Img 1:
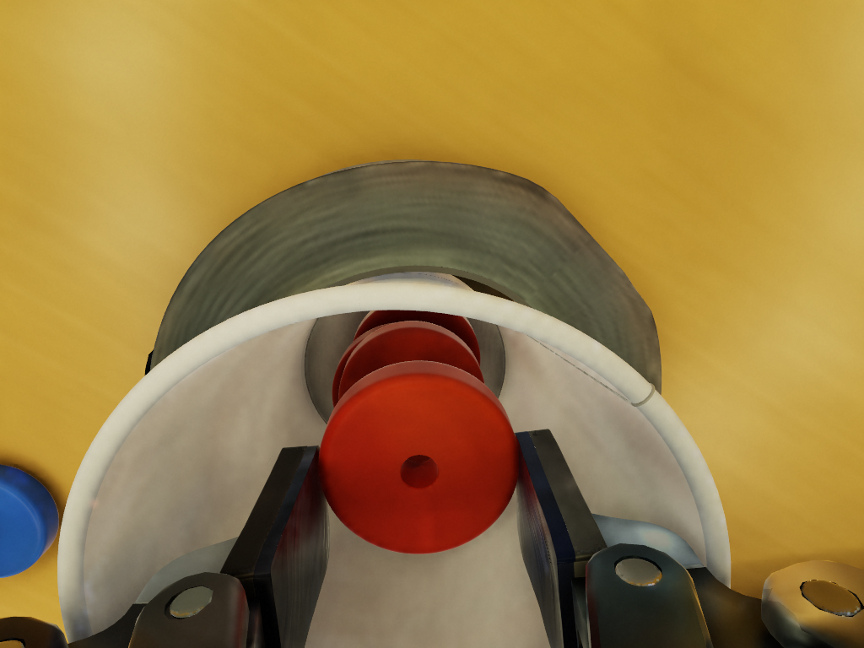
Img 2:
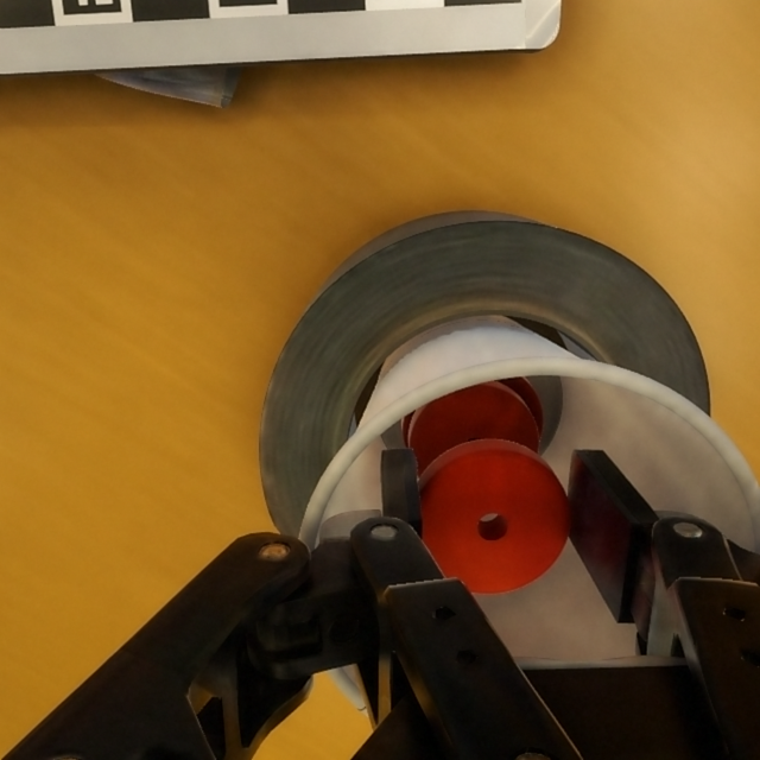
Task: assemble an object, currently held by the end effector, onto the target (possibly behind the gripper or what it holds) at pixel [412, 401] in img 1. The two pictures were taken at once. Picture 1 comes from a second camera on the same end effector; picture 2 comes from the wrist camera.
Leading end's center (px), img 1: [419, 446]
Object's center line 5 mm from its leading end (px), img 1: [419, 458]
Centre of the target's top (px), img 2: [475, 448]
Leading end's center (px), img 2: [485, 507]
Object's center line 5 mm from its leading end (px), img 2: [489, 517]
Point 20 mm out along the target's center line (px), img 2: [485, 480]
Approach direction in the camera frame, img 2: [-0.01, -0.30, 0.95]
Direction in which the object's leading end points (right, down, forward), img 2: [-0.02, -0.28, 0.96]
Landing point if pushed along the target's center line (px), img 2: [470, 457]
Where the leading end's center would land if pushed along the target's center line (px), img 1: [417, 390]

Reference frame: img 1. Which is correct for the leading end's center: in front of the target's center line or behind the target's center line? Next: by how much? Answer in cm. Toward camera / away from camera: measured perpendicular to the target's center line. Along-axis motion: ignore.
In front, 0.27 cm

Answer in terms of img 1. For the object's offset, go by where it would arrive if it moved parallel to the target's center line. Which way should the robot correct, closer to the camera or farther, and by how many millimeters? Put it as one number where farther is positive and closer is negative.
+2.7 mm

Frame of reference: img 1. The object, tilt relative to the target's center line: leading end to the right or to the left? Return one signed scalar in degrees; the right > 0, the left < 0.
1
